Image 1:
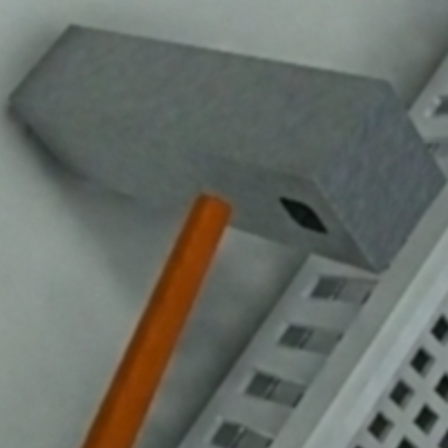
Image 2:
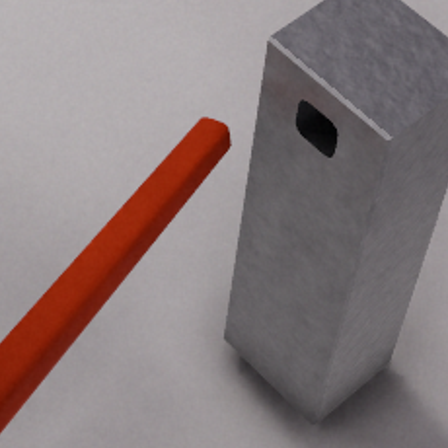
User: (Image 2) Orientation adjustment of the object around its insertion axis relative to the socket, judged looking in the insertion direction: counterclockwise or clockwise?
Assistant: clockwise

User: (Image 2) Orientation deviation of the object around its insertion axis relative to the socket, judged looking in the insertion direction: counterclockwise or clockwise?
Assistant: counterclockwise

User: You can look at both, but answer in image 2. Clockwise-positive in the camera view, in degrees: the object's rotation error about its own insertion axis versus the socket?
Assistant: -13°

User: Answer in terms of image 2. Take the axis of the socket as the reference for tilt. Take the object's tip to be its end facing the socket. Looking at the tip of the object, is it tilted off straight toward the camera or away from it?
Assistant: Away

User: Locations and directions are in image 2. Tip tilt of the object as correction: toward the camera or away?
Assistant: As correction, the tip should be tilted 10° toward the camera.

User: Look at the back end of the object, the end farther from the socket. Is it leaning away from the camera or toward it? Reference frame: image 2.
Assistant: Toward it

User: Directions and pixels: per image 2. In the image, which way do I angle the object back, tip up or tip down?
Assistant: Tip down

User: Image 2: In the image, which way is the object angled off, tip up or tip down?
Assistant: Tip up

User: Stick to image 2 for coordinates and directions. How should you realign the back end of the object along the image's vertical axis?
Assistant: Tilt it up

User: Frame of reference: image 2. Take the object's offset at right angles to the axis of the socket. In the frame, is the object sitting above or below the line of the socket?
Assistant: Above

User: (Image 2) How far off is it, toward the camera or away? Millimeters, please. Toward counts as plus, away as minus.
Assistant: -8 mm
